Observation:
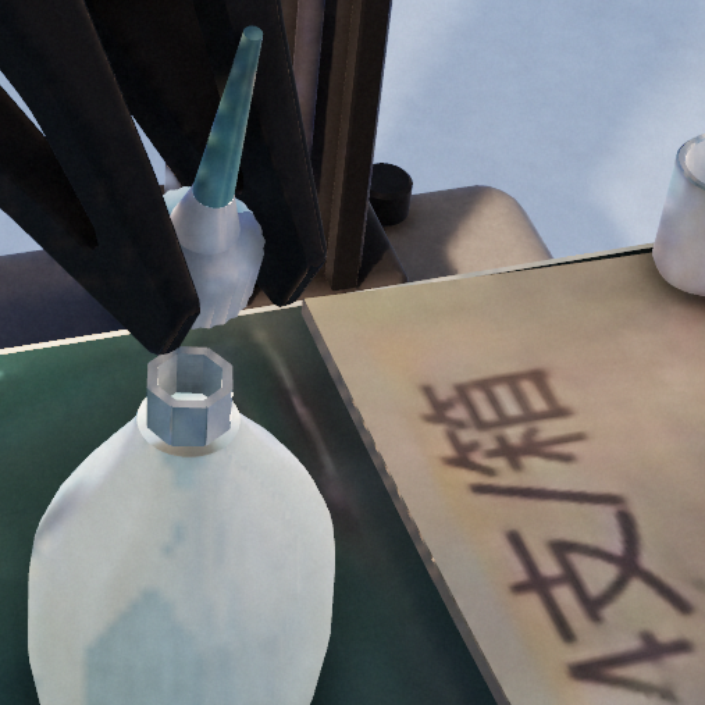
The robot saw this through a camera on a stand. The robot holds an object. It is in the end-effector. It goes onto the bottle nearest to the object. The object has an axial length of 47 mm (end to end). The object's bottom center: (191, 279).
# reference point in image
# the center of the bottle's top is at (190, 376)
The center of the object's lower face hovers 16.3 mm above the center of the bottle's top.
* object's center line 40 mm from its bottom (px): (243, 73)
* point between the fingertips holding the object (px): (243, 312)
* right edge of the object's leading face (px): (252, 286)
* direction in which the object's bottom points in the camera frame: [-0.14, 0.58, 0.80]
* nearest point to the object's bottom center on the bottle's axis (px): (193, 288)
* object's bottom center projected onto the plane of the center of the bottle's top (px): (188, 367)
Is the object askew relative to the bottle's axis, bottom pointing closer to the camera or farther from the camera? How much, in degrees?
farther, 11.7°
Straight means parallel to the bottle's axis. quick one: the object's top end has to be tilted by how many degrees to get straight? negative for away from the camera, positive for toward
-11.7°
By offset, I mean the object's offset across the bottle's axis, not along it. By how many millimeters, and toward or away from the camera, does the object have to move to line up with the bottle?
1.7 mm toward the camera.
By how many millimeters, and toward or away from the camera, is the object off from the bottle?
1.7 mm away from the camera.
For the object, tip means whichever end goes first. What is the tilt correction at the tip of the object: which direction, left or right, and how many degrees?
Right, 7.3°
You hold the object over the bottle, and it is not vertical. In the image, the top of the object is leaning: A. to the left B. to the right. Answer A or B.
B
